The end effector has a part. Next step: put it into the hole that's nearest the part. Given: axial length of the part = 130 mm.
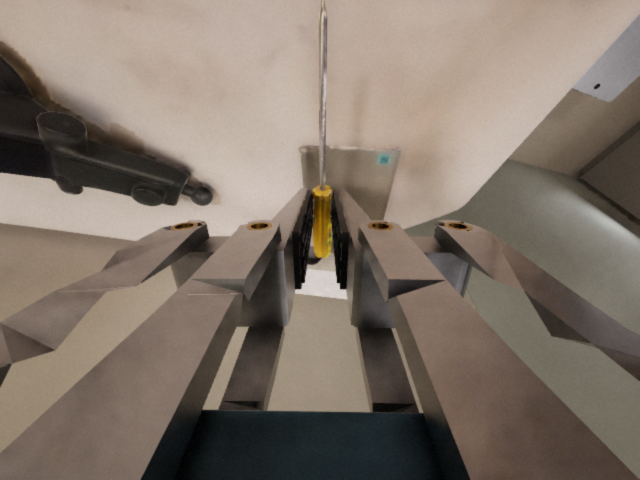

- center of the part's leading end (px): (322, 253)
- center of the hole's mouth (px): (310, 254)
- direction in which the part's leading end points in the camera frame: [0.01, 0.66, 0.75]
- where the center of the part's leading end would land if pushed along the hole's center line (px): (322, 256)

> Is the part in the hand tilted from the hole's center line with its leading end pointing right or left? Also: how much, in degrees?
0°

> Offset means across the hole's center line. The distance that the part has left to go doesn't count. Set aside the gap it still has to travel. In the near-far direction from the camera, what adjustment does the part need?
Move it farther from the camera.

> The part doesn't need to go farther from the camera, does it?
Yes, it does.

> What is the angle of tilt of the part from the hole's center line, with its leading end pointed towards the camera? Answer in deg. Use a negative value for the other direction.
-1
